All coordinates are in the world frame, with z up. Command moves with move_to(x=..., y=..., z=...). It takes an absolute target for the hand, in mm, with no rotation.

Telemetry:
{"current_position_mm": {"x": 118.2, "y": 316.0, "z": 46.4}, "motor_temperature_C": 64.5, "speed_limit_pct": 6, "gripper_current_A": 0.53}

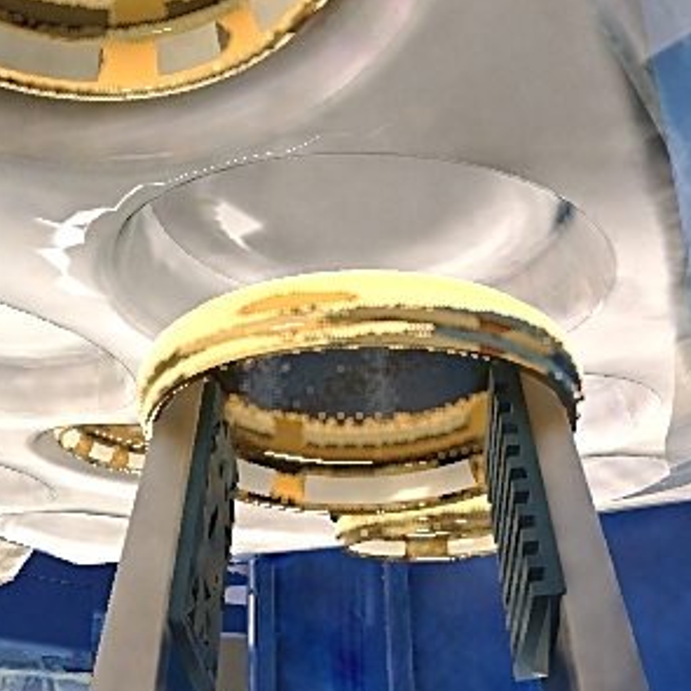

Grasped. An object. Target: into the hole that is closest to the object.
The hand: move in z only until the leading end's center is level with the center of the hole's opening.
move_to(x=118.2, y=316.0, z=30.2)
